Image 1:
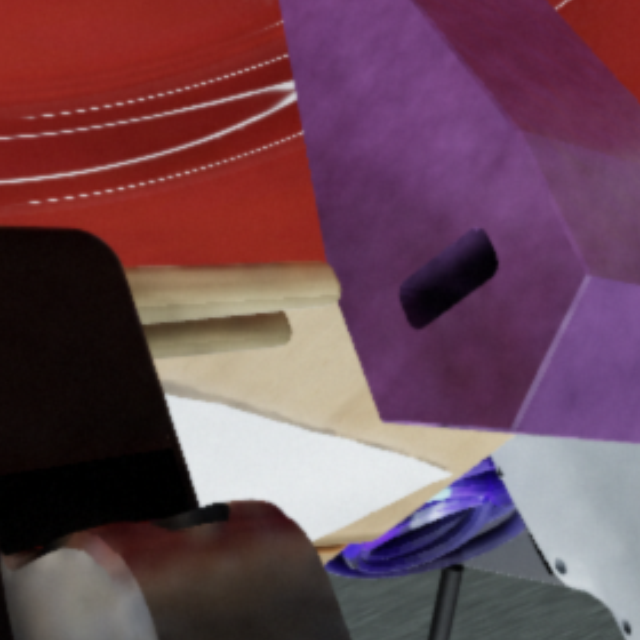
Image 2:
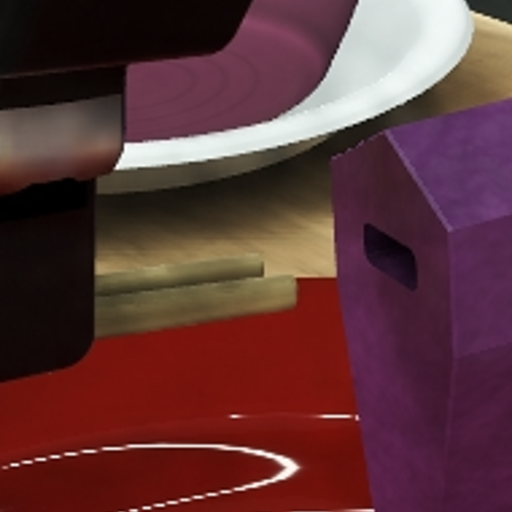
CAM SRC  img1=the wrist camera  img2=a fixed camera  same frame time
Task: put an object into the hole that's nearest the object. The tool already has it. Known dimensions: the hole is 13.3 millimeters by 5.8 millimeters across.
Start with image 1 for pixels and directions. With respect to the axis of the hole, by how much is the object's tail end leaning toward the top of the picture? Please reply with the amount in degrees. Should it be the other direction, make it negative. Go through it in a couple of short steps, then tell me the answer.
Leading end at (302, 304)
10 mm back along its center line: (227, 309)
If it were straight, that would be at (225, 292)
The difference has a component of 15.9 px toward the bottom of the picture
At about 10.96 px/mm, that's 15.9 / 10.96 = 1.5 mm
Its tail end leans asin(1.5 / 10) = 9° that way, so its leading end points toward the top of the picture
Final answer: -9
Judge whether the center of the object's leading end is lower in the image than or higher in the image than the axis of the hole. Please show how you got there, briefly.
Leading end at (302, 304), hole at (447, 278)
Gap along the axis ≈ 18.7 mm
Pushed straight in, it lands at (430, 323)
Its miss has a component of 46.4 px toward the bottom of the picture
Scale that way ≈ 9.71 px/mm
Offset = 46.4 / 9.71 = 4.8 mm
Final answer: lower
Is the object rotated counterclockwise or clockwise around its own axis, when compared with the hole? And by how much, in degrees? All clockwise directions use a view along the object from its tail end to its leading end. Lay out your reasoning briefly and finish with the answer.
Across its leading end, its midline runs from (293, 285) to (311, 323)
Matched to the hole, that would run from (293, 285) to (311, 323)
So it's rolled about 0°
Final answer: 0 degrees
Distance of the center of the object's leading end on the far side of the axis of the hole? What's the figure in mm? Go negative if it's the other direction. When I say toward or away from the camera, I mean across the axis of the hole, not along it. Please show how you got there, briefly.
Image 1: leading end at (302, 304), hole at (447, 278)
Image 2: leading end at (274, 281), hole at (389, 256)
Let g be the gap along the axis, d the offset away from image 1's camera, and s the offset downward in image 1
s ≈ 4.8 mm
In image 1 it looks 13.2 mm out along the axis: 0.65 g + 0.76 d - 0.02 s = 13.2
In image 2 it looks 14.4 mm out along the axis: 0.89 g - 0.2 d - 0.41 s = 14.4
Solving: g = 18.7 mm, d = 1.5 mm
Final answer: 1.5
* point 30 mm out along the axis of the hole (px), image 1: (232, 241)
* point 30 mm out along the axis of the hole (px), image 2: (178, 314)
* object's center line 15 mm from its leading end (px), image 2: (167, 296)
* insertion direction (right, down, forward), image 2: [0.85, -0.24, 0.47]
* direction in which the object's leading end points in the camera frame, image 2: [0.81, -0.12, 0.57]
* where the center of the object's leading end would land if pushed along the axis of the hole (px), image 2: (405, 245)
